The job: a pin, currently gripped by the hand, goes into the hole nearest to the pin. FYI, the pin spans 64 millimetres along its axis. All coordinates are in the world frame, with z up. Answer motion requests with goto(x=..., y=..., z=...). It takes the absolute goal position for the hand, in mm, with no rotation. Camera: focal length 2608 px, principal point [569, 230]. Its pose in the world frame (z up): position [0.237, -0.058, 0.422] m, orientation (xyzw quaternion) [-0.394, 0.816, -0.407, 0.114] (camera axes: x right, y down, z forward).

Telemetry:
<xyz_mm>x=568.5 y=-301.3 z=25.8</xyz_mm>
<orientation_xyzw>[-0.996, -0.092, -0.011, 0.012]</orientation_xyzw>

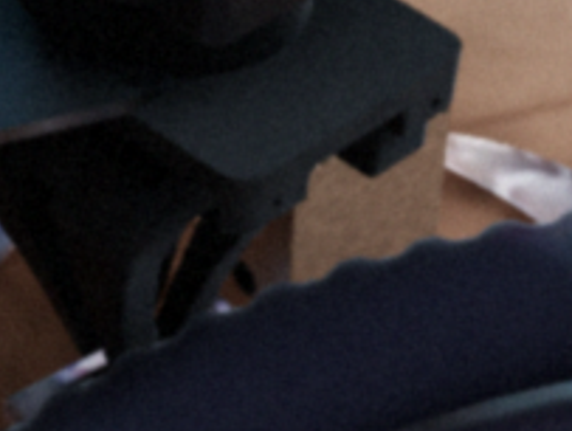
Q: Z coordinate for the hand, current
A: 25.8
